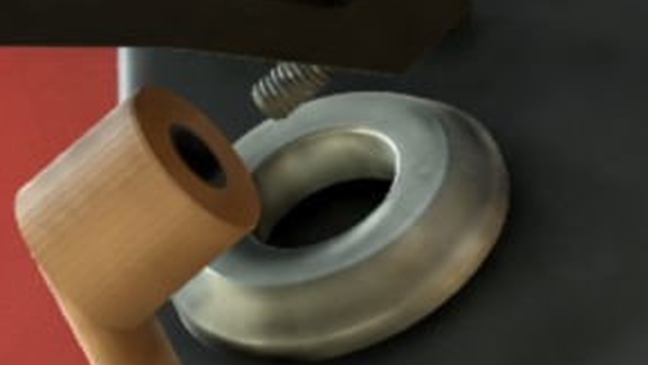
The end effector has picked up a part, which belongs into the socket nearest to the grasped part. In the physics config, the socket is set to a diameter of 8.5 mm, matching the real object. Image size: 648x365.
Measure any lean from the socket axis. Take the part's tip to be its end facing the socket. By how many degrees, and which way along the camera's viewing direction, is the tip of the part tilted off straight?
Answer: 5° toward the camera
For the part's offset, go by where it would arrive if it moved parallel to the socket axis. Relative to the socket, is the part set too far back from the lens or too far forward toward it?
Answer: Too far back from the lens, 7.7 mm.
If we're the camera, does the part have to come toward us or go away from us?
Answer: toward us
